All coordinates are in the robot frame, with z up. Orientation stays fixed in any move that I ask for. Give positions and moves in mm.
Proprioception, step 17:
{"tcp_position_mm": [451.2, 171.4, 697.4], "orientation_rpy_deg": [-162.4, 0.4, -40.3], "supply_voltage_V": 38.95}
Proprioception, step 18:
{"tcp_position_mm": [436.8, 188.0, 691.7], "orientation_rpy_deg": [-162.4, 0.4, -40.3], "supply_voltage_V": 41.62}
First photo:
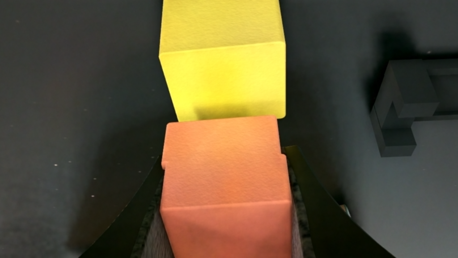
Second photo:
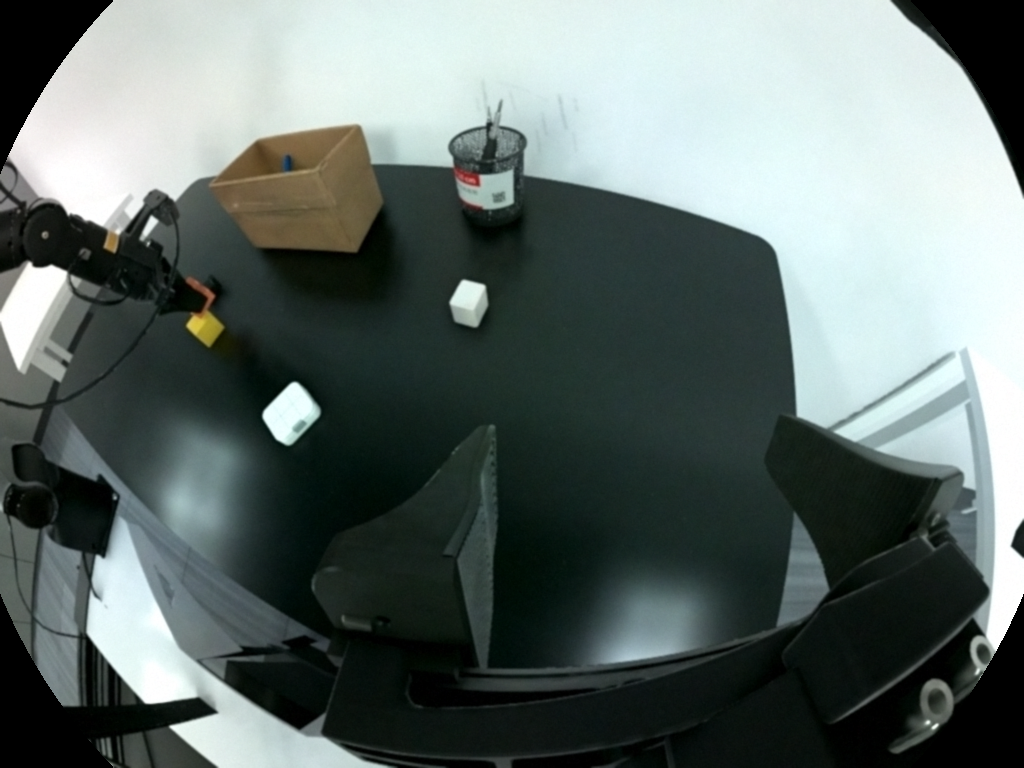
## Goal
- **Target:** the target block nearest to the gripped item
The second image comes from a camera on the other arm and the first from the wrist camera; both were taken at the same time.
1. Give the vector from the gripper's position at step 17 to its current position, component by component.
[-14.4, 16.6, -5.7]
